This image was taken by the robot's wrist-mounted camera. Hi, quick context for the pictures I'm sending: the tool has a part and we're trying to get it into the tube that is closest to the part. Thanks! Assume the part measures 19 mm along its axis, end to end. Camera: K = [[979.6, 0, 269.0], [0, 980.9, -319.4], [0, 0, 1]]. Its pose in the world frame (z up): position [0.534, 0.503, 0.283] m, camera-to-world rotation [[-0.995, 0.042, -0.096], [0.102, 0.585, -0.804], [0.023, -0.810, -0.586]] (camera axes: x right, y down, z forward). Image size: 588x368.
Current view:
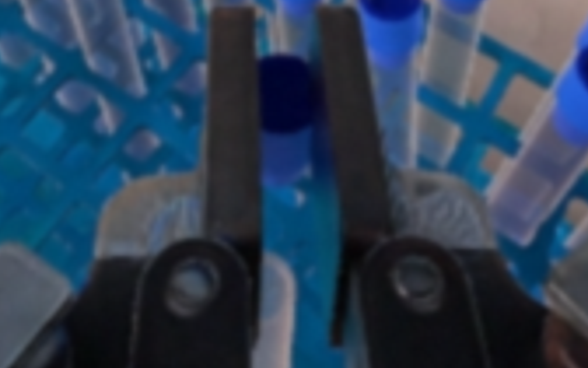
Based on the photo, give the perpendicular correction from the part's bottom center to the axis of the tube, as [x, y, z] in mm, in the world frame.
[2.9, 7.4, 0.0]
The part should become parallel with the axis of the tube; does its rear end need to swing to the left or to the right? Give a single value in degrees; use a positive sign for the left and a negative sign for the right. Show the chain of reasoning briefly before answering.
Bottom at (277, 159)
10 mm back along its center line: (279, 124)
If it were straight, that would be at (278, 125)
The difference has a component of 0.5 px to the right
At about 6.54 px/mm, that's 0.5 / 6.54 = 0.1 mm
Its rear end leans asin(0.1 / 10) = 1° that way, so its bottom points to the left
Answer: 1
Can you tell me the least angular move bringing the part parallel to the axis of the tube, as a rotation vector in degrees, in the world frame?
[0, 1, 0]
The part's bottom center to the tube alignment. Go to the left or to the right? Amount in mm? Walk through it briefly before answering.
Bottom at (277, 159), tube at (260, 287)
Gap along the axis ≈ 26.8 mm
Pushed straight in, it lands at (272, 239)
Its miss has a component of 10.3 px to the right
Scale that way ≈ 5.82 px/mm
Offset = 10.3 / 5.82 = 1.8 mm
Answer: 1.8 mm left
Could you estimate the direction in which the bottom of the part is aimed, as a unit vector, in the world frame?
[0.01, 0.00, -1.00]
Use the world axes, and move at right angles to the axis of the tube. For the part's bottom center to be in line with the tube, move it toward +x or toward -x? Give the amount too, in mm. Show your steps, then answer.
Move to the right ≈ -1.8 mm, along [-0.99, 0.15, 0.00]
Move further from the camera ≈ -7.7 mm, along [-0.15, -0.99, 0.00]
x: -1.8 × -0.99 + -7.7 × -0.15 = 2.9 mm
Answer: 2.9 mm +x
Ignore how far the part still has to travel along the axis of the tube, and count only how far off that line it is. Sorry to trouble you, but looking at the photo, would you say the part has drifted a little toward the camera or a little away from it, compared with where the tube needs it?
away
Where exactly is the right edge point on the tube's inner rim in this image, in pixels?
(290, 289)
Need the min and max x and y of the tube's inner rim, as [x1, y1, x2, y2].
[231, 256, 289, 320]
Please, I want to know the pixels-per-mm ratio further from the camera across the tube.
6.5
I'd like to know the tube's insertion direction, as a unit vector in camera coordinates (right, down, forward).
[-0.02, 0.81, 0.59]
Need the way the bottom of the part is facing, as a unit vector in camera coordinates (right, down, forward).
[-0.03, 0.81, 0.58]
